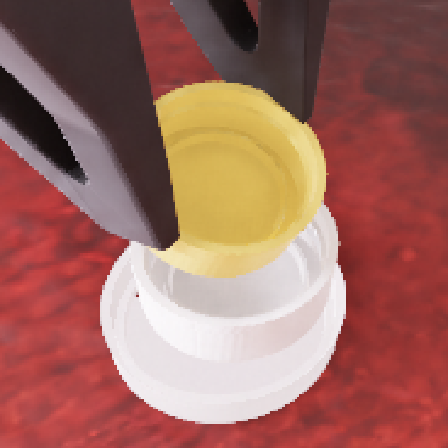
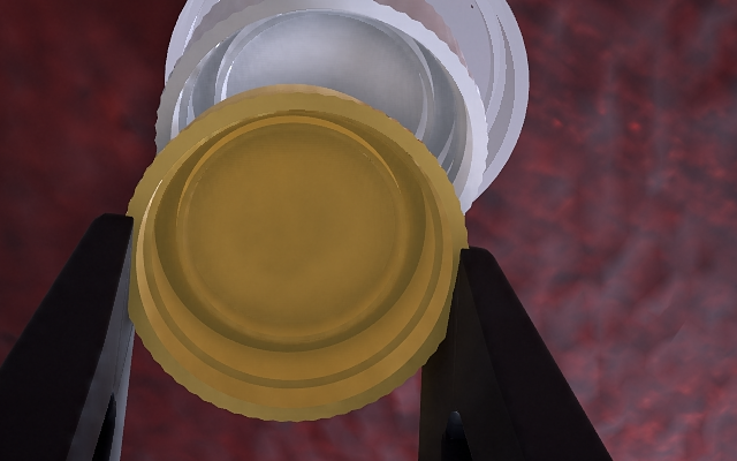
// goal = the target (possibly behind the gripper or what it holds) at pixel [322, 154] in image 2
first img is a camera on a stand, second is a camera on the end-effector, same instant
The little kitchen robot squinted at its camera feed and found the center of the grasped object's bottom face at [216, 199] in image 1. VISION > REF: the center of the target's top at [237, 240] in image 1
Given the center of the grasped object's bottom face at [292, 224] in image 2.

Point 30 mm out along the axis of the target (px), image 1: [236, 117]
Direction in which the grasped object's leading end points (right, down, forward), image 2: [-0.12, -0.30, 0.95]

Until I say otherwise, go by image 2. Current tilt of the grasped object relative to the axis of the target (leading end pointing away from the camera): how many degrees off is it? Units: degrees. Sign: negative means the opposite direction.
+17

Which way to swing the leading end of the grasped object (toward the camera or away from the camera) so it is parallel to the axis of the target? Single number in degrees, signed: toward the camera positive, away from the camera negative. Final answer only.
+17
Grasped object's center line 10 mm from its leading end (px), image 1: [227, 172]
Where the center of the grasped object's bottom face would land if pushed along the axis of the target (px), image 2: [294, 202]

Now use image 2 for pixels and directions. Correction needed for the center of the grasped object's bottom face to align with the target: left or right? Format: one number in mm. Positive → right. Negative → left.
+3

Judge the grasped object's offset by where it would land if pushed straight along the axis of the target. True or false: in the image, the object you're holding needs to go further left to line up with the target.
False
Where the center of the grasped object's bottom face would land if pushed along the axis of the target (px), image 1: [216, 215]

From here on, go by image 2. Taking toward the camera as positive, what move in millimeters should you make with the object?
6 mm

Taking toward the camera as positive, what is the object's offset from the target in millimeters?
-6 mm

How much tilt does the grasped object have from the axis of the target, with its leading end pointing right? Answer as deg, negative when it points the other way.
-4
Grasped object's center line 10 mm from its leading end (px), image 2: [296, 255]
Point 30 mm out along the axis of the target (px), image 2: [313, 346]
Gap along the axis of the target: 4 mm
